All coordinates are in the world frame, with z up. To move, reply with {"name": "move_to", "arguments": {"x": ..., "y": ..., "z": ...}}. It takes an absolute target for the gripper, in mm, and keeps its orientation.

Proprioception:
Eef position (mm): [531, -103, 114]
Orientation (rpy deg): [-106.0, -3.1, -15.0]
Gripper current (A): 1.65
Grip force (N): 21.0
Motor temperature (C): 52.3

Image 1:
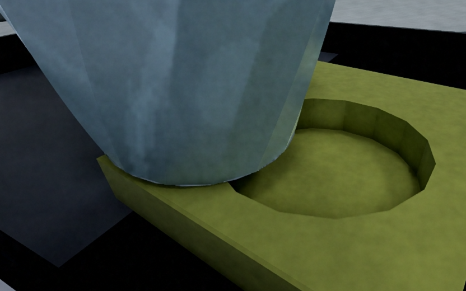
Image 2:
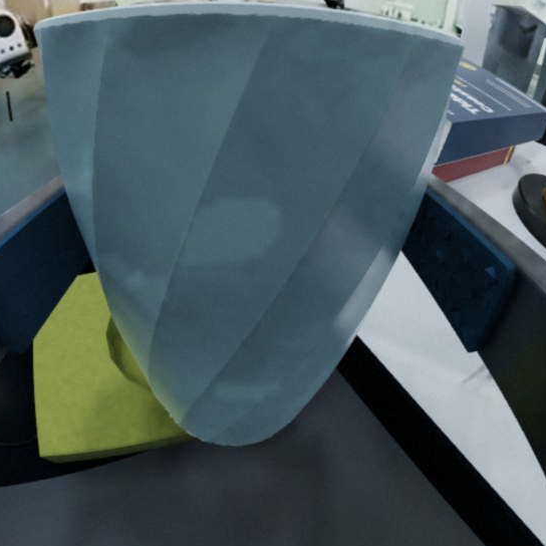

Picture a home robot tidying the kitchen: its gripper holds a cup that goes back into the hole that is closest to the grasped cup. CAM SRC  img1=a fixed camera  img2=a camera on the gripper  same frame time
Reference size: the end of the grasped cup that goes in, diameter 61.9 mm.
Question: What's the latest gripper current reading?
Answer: 1.65 A
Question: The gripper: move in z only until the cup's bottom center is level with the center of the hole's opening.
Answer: {"name": "move_to", "arguments": {"x": 531, "y": -103, "z": 109}}
